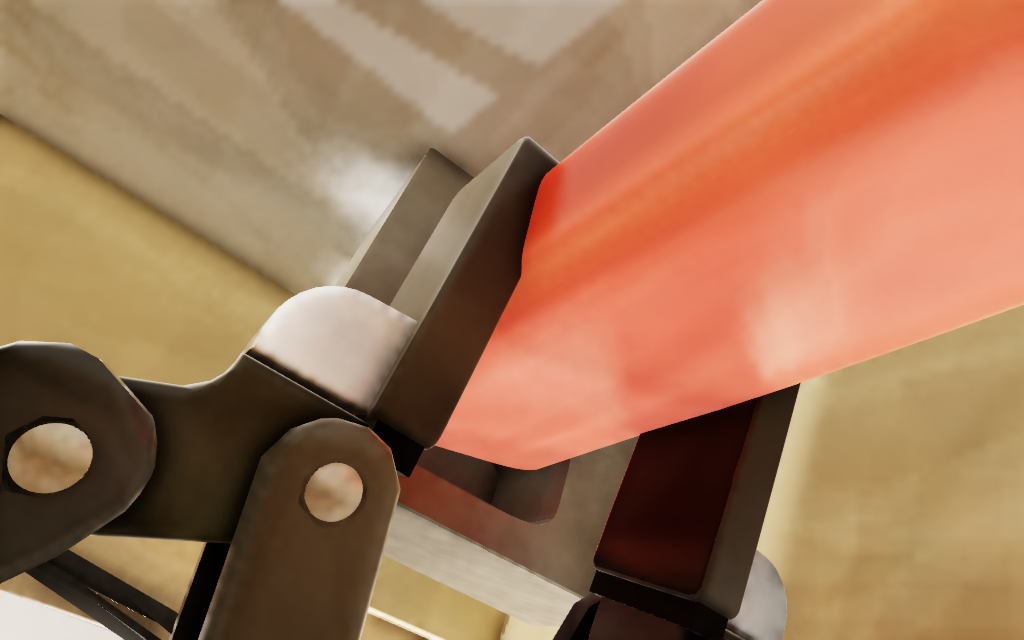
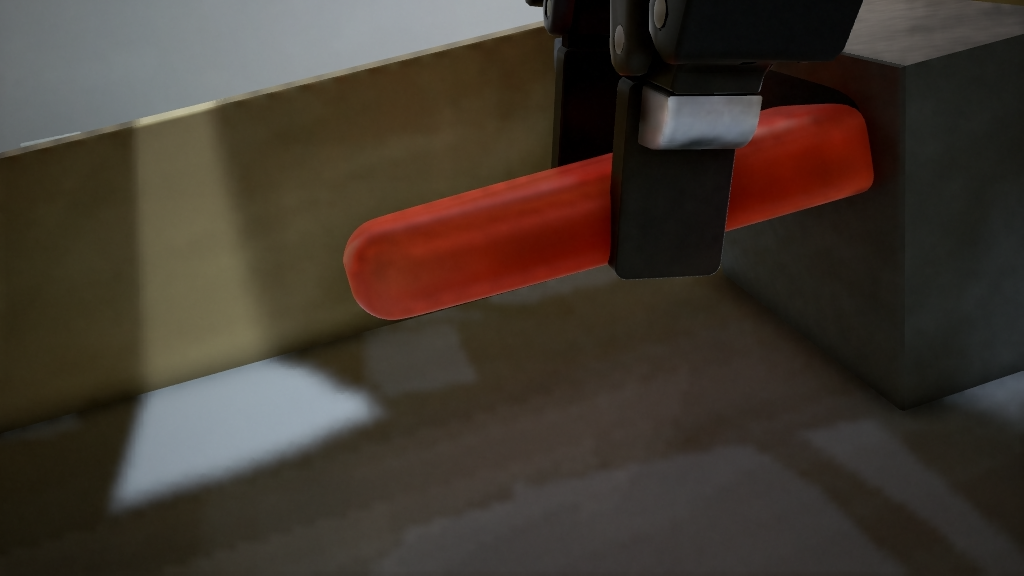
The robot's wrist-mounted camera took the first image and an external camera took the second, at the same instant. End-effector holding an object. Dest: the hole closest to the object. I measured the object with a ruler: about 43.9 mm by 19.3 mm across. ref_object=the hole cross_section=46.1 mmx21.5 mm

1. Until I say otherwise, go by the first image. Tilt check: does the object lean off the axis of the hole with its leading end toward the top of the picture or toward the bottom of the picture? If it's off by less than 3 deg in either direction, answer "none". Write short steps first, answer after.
Leading end at (458, 403)
50 mm back along its center line: (636, 305)
If it were straight, that would be at (635, 305)
The difference has a component of 0.7 px toward the bottom of the picture
At about 7.58 px/mm, that's 0.7 / 7.58 = 0.1 mm
Its rear end leans asin(0.1 / 50) = 0° that way
Answer: none
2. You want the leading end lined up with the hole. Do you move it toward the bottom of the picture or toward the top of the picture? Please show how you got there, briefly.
Leading end at (458, 403), hole at (473, 434)
Gap along the axis ≈ 0.2 mm
Pushed straight in, it lands at (458, 403)
Its miss has a component of 34.0 px toward the top of the picture
Scale that way ≈ 5.15 px/mm
Offset = 34.0 / 5.15 = 6.6 mm
Answer: down
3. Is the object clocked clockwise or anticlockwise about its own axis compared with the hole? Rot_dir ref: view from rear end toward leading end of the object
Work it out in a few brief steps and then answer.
Across its leading end, its midline runs from (451, 451) to (466, 359)
Matched to the hole, that would run from (441, 447) to (475, 363)
So it's rolled about 13° anticlockwise
Answer: anticlockwise
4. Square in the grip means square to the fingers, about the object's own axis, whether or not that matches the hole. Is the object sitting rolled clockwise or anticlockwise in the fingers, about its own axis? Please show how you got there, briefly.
Across its leading end, its midline runs from (451, 451) to (466, 359)
Square in the fingers, that would run from (441, 447) to (475, 363)
So it's rolled about 12° anticlockwise
Answer: anticlockwise
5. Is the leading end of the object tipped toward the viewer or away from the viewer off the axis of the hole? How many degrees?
0 deg
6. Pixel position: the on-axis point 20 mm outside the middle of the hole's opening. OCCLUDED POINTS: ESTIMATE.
(530, 408)
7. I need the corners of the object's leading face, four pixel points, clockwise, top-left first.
(365, 321), (553, 391), (545, 479), (339, 418)
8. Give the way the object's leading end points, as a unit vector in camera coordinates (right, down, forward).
[-0.54, 0.37, 0.76]
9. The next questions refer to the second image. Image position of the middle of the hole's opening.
(801, 124)
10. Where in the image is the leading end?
(814, 147)
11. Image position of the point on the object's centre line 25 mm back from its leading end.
(711, 176)
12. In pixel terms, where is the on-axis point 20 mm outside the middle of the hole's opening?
(720, 147)
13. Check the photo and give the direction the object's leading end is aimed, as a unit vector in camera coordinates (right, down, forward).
[0.95, -0.28, 0.14]
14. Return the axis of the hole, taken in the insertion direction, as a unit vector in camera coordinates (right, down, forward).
[0.95, -0.28, 0.14]
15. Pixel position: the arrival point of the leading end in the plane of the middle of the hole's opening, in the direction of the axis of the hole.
(815, 146)
